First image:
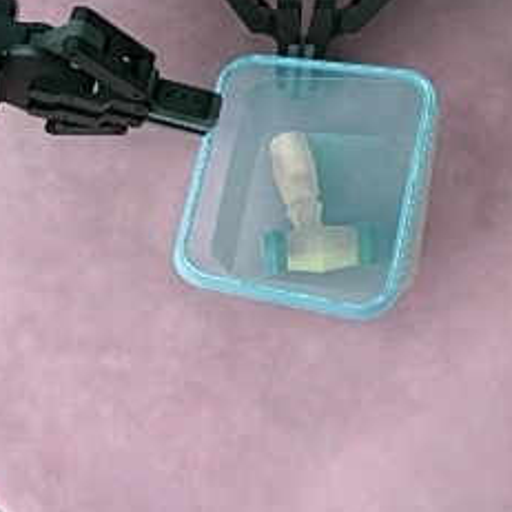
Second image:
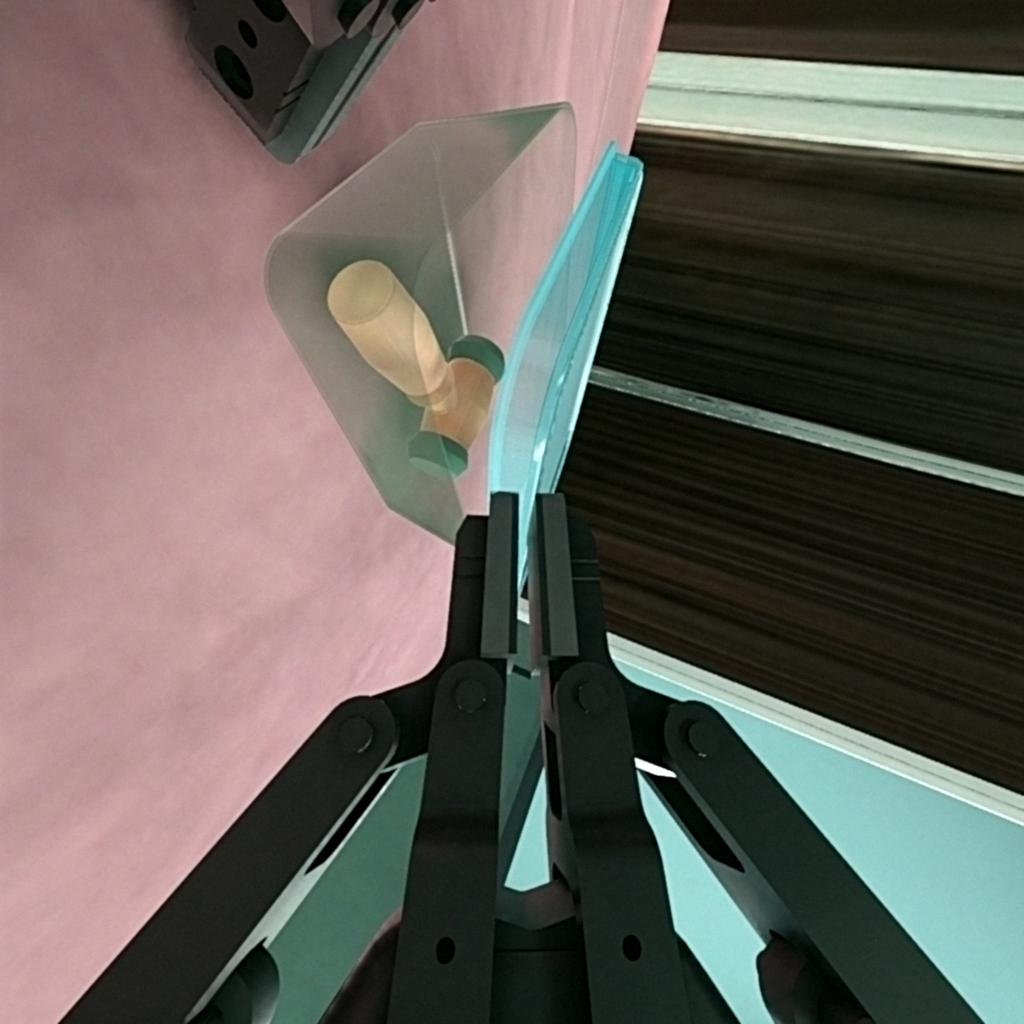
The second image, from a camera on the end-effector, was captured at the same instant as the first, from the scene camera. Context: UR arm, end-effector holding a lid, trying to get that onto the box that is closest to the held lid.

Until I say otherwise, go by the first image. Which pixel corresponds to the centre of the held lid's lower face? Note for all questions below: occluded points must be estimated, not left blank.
(301, 181)
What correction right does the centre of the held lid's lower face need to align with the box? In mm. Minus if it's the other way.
11.2
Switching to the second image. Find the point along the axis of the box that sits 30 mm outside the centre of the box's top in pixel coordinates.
(597, 399)
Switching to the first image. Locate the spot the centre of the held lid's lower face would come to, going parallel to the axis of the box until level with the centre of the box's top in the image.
(300, 190)
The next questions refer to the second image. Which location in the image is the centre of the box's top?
(518, 379)
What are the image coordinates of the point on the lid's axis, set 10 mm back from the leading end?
(565, 432)
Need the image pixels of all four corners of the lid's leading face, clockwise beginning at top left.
(621, 119), (552, 438), (485, 625), (490, 377)
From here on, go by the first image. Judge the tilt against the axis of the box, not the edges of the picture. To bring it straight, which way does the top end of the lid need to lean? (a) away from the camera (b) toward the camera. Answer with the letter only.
a
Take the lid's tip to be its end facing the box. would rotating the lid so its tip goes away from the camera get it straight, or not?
no
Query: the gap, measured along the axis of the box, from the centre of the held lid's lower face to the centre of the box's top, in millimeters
12.3
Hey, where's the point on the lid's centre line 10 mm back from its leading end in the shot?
(302, 174)
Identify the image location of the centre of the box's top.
(323, 178)
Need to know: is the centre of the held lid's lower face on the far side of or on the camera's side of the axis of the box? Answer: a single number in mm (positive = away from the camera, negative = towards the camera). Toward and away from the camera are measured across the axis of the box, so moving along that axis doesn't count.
-8.2
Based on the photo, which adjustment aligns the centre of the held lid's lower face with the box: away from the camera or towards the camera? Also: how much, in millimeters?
8.2 mm away
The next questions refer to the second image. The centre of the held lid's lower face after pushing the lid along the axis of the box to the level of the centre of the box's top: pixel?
(508, 416)
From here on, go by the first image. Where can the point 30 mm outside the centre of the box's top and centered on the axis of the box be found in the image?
(325, 152)
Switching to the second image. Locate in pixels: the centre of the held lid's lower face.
(539, 425)
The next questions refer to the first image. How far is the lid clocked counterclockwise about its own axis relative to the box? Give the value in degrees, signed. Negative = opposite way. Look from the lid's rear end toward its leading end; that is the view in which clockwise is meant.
-2.1
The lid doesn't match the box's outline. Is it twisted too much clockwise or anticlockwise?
clockwise
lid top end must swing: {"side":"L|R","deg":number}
{"side":"L","deg":4.7}
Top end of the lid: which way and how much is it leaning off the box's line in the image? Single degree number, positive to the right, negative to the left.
4.7°
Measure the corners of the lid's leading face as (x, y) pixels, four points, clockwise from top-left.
(223, 54), (442, 76), (390, 327), (166, 279)
